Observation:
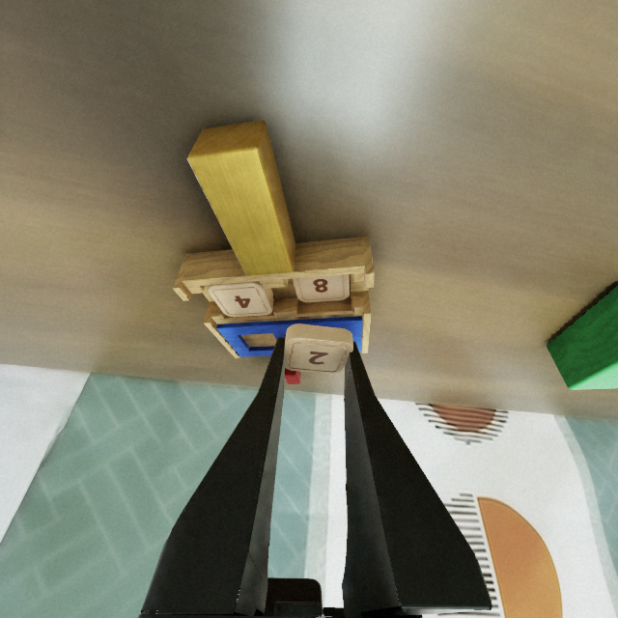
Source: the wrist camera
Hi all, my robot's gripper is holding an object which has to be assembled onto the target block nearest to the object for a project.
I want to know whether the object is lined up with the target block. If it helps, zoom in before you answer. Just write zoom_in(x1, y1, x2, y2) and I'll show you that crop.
zoom_in(250, 230, 410, 390)
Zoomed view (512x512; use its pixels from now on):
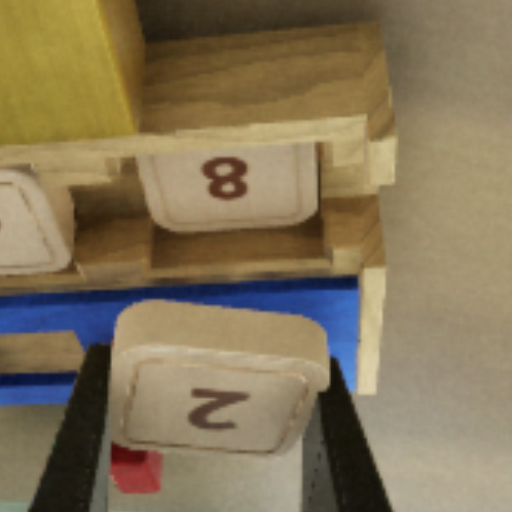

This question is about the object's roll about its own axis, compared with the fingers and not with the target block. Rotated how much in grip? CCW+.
-6.5°

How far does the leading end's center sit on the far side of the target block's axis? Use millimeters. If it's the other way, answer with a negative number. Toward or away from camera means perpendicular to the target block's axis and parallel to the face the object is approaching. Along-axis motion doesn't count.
+2

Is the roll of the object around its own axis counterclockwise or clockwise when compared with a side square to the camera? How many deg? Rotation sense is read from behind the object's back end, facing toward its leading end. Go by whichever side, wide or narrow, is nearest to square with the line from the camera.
clockwise, 9.6°

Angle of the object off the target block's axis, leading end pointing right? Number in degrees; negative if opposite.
-0.1

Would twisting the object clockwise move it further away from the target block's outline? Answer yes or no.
Yes

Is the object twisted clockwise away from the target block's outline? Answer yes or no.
Yes

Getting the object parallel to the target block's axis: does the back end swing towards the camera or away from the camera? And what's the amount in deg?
away, 5.3°

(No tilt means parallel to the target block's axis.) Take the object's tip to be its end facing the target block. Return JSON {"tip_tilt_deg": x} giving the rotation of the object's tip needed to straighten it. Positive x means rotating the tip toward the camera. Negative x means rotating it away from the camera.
{"tip_tilt_deg": 5.3}

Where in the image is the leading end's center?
(211,363)

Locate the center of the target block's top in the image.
(227,179)

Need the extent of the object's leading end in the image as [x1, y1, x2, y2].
[103, 293, 336, 419]

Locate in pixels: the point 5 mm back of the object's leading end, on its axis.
(210,394)

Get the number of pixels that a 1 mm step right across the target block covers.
6.3

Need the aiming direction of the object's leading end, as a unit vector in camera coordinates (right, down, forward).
[0.02, -0.77, 0.63]

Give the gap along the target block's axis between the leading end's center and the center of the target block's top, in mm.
32 mm

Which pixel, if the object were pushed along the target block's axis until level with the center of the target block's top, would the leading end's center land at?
(212,186)
